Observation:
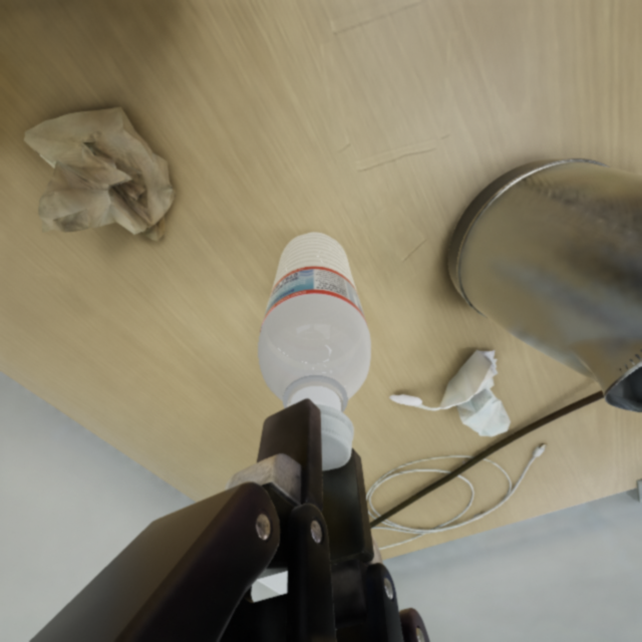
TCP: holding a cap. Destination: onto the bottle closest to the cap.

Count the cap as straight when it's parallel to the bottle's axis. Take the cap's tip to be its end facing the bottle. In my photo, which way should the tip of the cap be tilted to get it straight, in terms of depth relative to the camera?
Away from the camera

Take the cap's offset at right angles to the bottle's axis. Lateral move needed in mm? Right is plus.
-2 mm

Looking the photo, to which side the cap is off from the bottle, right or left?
Right

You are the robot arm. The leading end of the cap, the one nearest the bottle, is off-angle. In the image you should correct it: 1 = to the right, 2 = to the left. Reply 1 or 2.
2

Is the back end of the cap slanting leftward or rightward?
It slants leftward.
